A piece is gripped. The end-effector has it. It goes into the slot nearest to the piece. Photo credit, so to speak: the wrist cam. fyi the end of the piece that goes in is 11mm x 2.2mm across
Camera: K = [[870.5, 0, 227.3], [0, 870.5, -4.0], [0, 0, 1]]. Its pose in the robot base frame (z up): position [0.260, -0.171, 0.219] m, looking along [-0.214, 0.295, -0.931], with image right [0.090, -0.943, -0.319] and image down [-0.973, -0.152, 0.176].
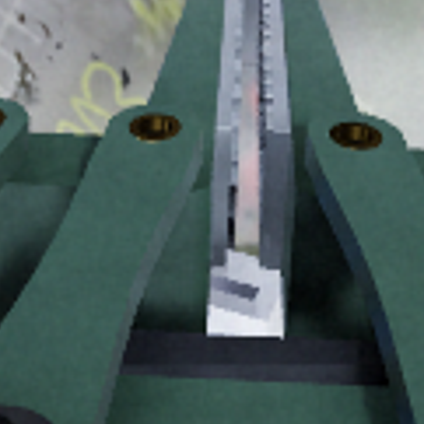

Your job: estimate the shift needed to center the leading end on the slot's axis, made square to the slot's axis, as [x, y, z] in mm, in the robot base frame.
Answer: [0.7, 3.0, -3.6]

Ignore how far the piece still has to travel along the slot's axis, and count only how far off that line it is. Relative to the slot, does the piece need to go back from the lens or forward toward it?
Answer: Back from the lens, 4.4 mm.

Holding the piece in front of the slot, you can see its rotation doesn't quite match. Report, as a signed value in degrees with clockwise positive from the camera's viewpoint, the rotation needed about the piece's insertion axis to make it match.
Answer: +17 degrees

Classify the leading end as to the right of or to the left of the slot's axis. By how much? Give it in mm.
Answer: 1.8 mm right

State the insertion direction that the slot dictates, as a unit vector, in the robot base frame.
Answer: [-0.98, 0.00, -0.20]

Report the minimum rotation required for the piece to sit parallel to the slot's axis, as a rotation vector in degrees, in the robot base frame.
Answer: [0, -1, 0]

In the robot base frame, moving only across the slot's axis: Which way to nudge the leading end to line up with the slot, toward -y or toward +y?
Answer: +y
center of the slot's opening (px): (230, 286)
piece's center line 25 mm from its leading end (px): (244, 150)
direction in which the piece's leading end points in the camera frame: [-0.03, 0.92, 0.38]
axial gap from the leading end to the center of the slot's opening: 16.4 mm
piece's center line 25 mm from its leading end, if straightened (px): (243, 151)
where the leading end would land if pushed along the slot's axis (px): (237, 300)
